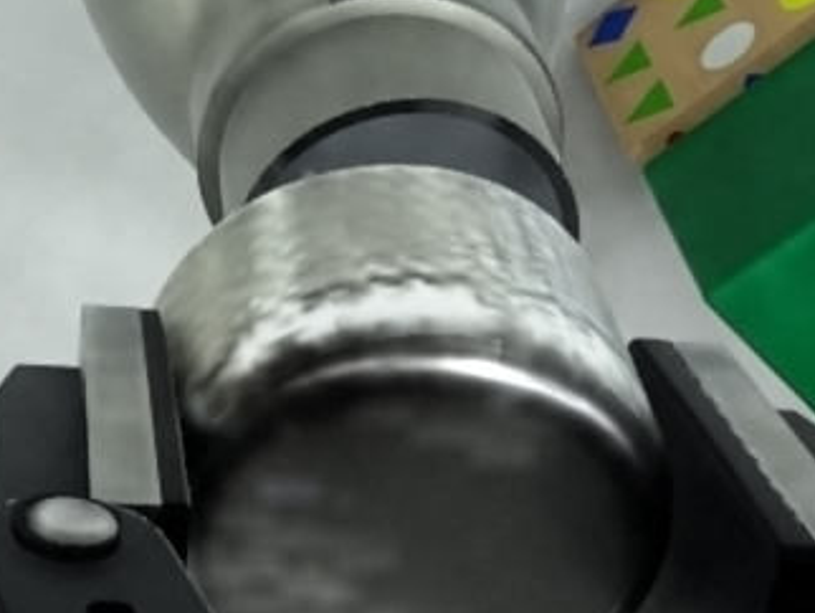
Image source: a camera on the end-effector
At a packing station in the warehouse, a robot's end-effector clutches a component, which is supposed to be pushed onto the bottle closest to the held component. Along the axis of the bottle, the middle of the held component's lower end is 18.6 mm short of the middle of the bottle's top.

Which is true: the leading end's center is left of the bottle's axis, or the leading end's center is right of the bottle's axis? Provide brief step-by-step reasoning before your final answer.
Leading end at [369, 356], bottle at [403, 253]
Gap along the axis ≈ 18.6 mm
Pushed straight on, it lands at [344, 243]
Its miss has a component of 55.6 px left
Scale that way ≈ 11.01 px/mm
Offset = 55.6 / 11.01 = 5.0 mm
Answer: left
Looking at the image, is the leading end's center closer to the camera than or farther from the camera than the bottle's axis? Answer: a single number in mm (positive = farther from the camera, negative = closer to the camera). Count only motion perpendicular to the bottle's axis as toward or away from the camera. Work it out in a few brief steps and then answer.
Leading end at [369, 356], bottle at [403, 253]
Gap along the axis ≈ 18.6 mm
Pushed straight on, it lands at [344, 243]
Its miss has a component of 23.9 px closer to the camera
Scale that way ≈ 9.12 px/mm
Offset = 23.9 / 9.12 = 2.6 mm
Answer: -2.6
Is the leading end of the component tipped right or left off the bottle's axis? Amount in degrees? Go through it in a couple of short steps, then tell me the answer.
Leading end at [369, 356]
20 mm back along its center line: [402, 507]
If it were straight, that would be at [402, 503]
The difference has a component of 1.1 px left
At about 13.29 px/mm, that's 1.1 / 13.29 = 0.1 mm
Its back end leans asin(0.1 / 20) = 0° that way
Answer: 0°
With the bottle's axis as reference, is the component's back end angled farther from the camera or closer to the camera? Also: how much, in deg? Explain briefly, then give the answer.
Leading end at [369, 356]
20 mm back along its center line: [402, 507]
If it were straight, that would be at [402, 503]
The difference has a component of 3.8 px farther from the camera
At about 10.17 px/mm, that's 3.8 / 10.17 = 0.4 mm
Its back end leans asin(0.4 / 20) = 1° that way, so its leading end points closer to the camera
Answer: 1° farther
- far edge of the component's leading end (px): [413, 526]
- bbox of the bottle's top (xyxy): [232, 99, 578, 392]
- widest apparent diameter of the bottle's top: 354 px
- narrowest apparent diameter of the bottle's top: 288 px
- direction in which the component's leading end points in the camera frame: [0.04, -0.57, 0.82]
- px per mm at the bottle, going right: 11.0
